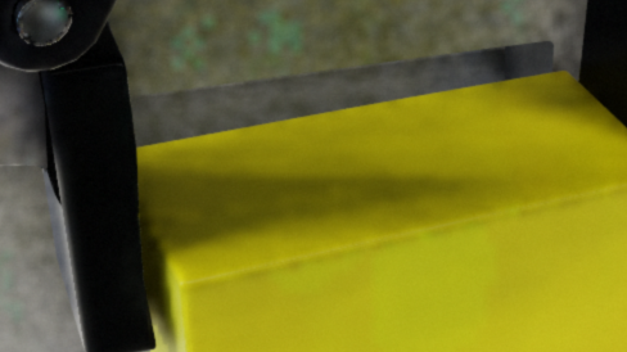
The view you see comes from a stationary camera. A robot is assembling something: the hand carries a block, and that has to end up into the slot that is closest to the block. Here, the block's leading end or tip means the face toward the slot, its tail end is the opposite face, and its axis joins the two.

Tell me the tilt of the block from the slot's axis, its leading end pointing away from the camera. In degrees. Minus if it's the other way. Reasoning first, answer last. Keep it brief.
If it were straight, the block would be seen about 36° from end-on
It's seen about 39° from end-on
Its tail end leans 39 - 36 = 3° further from the camera, so its leading end points nearer to the camera
=> -3
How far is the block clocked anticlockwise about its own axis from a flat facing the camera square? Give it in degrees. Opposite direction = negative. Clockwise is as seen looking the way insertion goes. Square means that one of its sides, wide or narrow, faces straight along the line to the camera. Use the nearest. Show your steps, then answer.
Across its leading end, its midline runs from (113, 247) to (562, 155)
Square to the camera, that would run from (146, 326) to (550, 78)
So it's rolled about 25° clockwise
=> -25
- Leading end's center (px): (355, 198)
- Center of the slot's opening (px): (340, 167)
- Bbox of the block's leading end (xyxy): [102, 66, 570, 340]
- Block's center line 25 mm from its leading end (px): (424, 310)
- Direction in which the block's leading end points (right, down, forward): [-0.47, -0.48, 0.74]
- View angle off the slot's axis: 34°
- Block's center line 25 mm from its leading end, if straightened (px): (415, 306)
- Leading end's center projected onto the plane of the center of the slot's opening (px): (338, 168)
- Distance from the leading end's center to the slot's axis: 0.3 mm
